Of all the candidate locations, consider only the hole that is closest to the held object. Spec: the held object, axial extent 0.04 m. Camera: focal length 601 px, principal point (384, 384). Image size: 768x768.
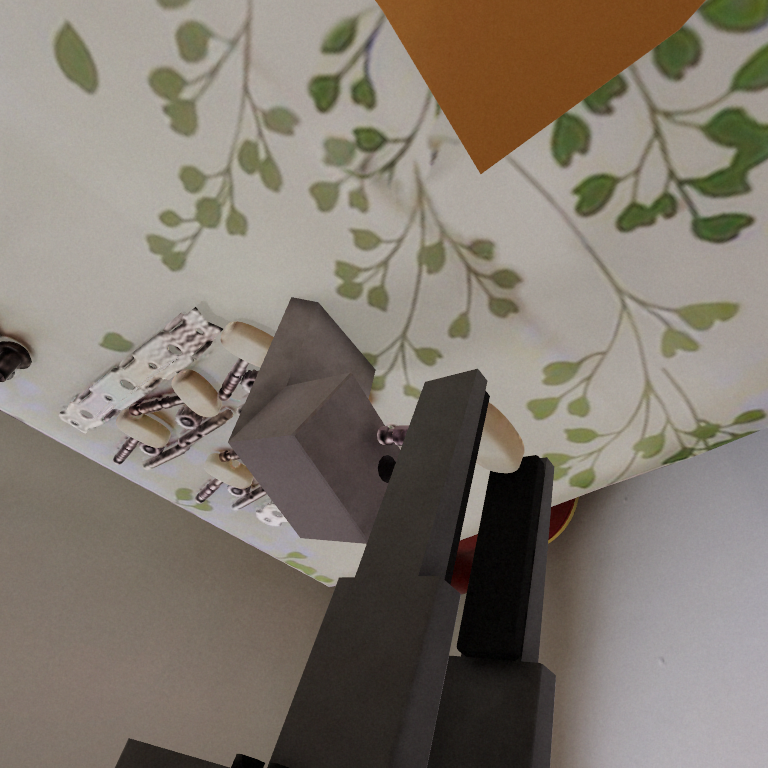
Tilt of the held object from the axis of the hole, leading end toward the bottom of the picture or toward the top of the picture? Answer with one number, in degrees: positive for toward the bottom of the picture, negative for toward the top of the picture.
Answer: -3.8
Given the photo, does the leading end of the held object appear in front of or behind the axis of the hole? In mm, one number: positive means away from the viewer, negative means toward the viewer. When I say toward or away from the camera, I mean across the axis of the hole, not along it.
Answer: -1.6
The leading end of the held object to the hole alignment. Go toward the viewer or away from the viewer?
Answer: Away
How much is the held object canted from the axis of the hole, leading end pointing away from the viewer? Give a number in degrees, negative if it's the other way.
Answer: -0.6
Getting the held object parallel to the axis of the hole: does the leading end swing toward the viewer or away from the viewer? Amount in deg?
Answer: Away, 0.6°
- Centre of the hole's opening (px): (387, 468)
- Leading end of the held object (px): (383, 435)
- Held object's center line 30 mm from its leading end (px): (476, 435)
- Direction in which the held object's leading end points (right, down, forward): [-0.71, 0.06, 0.70]
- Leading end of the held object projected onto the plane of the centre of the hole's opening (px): (381, 435)
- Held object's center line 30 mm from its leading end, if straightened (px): (475, 426)
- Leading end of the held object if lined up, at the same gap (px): (390, 468)
